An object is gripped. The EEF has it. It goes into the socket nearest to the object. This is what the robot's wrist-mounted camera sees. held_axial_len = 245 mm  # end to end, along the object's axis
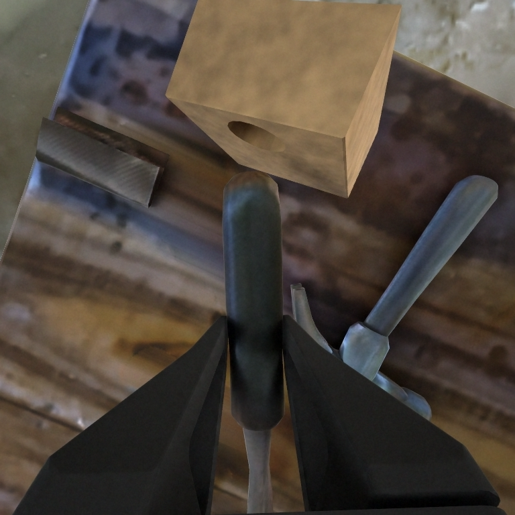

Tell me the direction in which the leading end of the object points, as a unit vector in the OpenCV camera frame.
[-0.03, -0.99, 0.13]
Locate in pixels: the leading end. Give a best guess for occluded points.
[250, 178]
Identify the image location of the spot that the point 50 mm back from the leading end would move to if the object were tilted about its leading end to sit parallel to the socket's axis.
[213, 272]
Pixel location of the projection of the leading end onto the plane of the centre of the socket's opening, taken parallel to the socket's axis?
[264, 144]
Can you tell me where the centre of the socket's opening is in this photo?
[256, 137]
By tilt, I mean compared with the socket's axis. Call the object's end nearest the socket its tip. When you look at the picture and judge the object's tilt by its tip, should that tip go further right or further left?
The tip should go further right.
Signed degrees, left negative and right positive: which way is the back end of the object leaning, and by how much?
+22°
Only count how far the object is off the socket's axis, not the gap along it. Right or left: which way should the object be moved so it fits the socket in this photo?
left
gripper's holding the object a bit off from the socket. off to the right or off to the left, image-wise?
to the right
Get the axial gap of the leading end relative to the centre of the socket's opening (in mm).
17.7 mm
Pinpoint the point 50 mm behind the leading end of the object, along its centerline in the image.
[253, 281]
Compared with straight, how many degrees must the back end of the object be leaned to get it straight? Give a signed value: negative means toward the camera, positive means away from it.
+18°
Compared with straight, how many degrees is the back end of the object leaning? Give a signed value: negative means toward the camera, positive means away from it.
-18°
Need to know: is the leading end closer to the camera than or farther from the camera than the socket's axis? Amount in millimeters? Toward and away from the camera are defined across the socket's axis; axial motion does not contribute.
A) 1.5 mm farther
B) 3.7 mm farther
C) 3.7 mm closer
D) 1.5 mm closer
B
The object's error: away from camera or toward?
Away from the camera.
